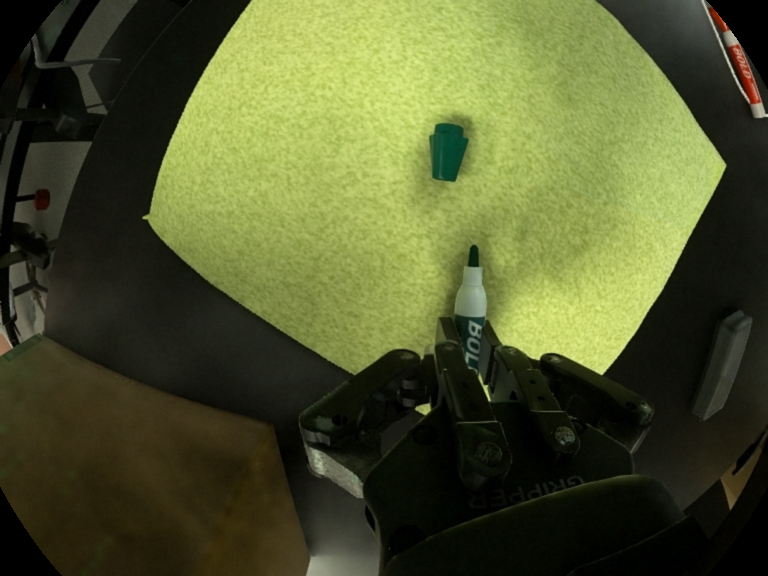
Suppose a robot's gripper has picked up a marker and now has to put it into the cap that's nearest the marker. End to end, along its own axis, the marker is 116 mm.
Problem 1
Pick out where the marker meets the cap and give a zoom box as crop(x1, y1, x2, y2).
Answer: crop(400, 170, 560, 330)
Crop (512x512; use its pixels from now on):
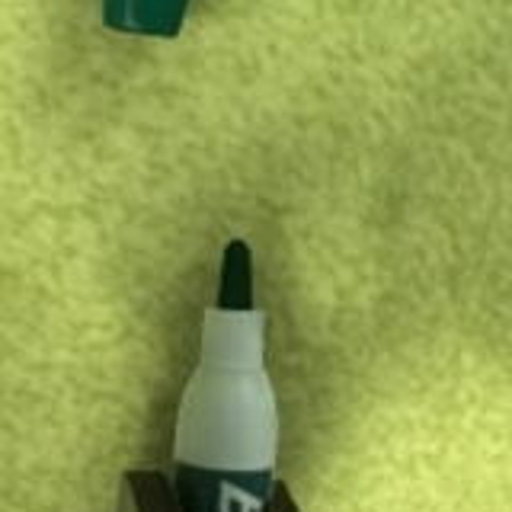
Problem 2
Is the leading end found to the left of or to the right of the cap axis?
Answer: Right
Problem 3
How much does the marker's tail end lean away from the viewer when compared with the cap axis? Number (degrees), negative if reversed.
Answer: -11
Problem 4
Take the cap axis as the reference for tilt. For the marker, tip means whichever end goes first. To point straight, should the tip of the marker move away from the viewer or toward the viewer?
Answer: toward
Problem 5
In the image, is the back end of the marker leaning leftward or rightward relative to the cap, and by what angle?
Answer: Rightward, 7°
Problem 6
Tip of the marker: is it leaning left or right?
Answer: Left.
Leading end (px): (237, 238)
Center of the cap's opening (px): (140, 32)
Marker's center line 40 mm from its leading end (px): (223, 474)
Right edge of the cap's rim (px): (174, 37)
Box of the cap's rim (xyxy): [106, 27, 174, 37]
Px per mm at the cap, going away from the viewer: 0.5
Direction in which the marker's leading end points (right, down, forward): [0.03, -0.99, -0.11]
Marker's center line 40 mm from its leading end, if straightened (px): (196, 458)
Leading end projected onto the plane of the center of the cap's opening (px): (265, 53)
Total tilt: 13 degrees
